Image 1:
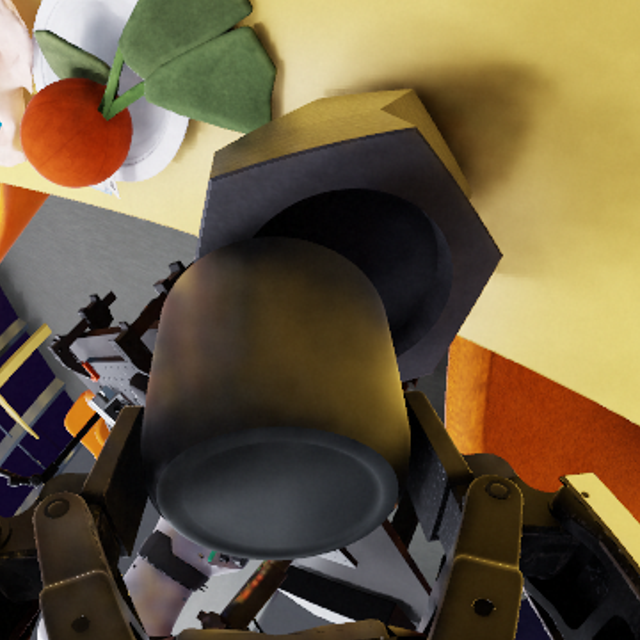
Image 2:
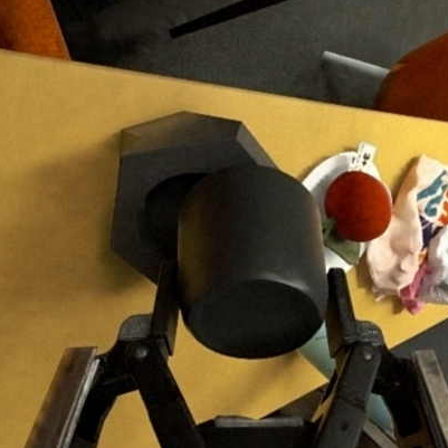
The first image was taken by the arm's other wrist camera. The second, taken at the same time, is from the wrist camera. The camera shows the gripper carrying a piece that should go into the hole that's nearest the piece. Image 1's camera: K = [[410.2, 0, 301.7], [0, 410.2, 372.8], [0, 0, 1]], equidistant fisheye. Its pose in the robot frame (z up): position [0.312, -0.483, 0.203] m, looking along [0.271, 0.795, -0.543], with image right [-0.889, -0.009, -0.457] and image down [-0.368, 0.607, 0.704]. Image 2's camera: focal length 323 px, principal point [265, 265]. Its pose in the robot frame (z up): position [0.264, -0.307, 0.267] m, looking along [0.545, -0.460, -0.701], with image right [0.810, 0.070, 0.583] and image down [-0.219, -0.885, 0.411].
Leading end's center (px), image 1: [274, 343]
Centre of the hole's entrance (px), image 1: [348, 295]
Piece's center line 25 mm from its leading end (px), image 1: [275, 389]
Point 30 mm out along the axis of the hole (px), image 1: [370, 349]
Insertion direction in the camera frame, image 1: [-0.14, -0.69, 0.71]
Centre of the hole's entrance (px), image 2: [205, 236]
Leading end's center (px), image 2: [250, 228]
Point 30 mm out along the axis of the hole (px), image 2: [196, 264]
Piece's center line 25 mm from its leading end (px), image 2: [251, 256]
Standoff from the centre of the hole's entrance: 8 mm
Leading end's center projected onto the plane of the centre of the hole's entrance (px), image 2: [251, 222]
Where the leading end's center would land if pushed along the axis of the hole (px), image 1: [271, 328]
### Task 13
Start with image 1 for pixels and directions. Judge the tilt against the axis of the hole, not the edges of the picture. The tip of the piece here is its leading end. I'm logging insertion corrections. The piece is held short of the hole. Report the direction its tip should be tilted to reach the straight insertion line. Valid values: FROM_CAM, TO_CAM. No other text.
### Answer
TO_CAM
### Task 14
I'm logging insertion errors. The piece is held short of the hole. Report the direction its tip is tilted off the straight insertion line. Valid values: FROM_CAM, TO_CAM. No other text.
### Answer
FROM_CAM
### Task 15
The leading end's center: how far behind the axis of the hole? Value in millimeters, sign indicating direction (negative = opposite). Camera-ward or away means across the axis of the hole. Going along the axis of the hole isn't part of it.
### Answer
6
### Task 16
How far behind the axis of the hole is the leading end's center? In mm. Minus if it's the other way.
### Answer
6
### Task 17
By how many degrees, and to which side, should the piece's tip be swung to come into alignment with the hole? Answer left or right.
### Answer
2 degrees, left
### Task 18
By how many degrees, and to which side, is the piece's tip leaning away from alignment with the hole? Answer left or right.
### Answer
2 degrees, right
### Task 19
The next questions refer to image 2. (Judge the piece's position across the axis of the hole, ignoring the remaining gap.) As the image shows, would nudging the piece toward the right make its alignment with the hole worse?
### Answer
Yes
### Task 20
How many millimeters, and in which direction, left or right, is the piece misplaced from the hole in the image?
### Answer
25 mm, right
